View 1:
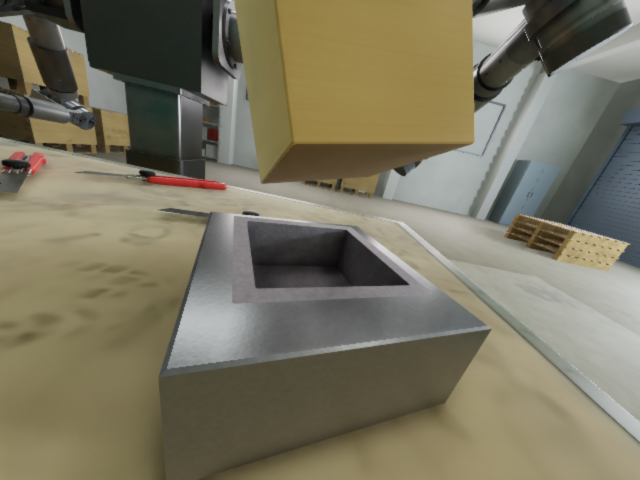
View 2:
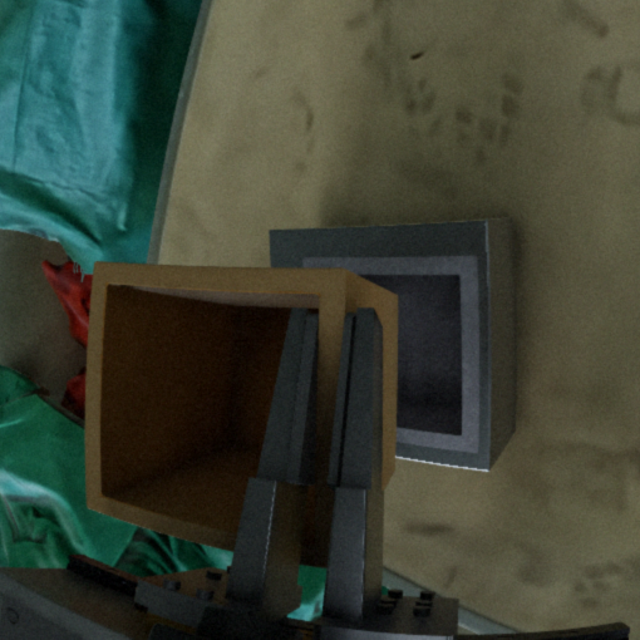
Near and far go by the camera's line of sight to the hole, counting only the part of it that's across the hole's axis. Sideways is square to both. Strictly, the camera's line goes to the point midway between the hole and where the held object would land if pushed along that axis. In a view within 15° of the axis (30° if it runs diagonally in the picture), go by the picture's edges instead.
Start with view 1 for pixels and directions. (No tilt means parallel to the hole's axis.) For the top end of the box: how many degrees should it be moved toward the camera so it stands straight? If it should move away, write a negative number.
+12°
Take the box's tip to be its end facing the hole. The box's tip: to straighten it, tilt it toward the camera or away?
Away, by 12°.
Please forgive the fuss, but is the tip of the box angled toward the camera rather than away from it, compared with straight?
Yes
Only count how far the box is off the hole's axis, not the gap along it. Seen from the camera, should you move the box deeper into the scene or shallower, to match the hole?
Deeper
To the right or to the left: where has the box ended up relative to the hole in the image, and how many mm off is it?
To the right, 5.9 mm
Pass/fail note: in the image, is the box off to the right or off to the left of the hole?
Off to the right
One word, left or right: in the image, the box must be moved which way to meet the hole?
left
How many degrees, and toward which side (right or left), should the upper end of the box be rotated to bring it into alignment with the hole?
20° to the right
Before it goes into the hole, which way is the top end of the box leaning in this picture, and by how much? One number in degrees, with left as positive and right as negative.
20°
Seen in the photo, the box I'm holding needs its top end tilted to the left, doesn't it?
No
